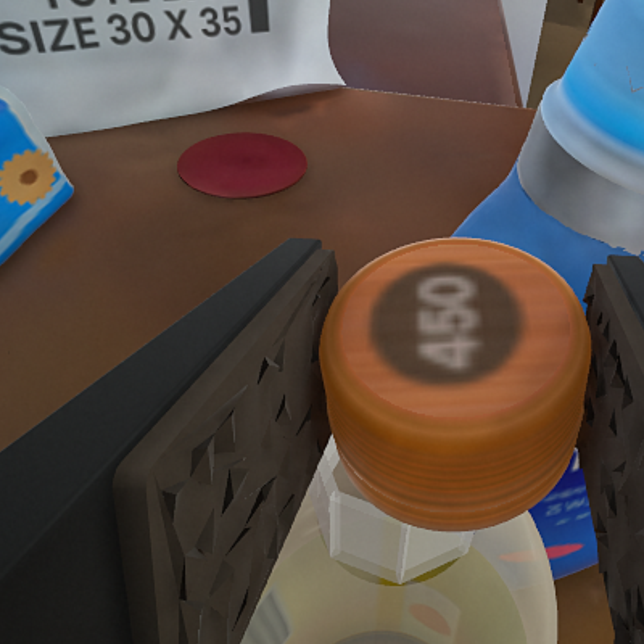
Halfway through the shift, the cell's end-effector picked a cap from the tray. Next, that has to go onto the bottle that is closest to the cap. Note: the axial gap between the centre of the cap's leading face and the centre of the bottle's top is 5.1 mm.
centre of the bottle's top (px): (407, 433)
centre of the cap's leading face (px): (457, 413)
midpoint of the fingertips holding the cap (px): (460, 343)
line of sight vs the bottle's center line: 34.9°
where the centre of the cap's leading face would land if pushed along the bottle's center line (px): (453, 435)
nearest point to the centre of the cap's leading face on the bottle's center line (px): (410, 410)

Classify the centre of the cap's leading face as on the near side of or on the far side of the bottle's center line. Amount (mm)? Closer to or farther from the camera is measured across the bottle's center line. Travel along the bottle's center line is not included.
0.6 mm to the far side

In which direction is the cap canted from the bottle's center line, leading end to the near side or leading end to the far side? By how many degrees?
4.2° to the far side

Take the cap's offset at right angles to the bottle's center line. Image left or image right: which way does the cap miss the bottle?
Image right

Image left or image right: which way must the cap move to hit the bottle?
Image left

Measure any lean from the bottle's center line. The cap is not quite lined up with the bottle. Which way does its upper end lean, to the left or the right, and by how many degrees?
To the left, 6.5°

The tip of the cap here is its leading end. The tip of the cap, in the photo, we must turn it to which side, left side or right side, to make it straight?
left
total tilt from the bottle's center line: 7.7°
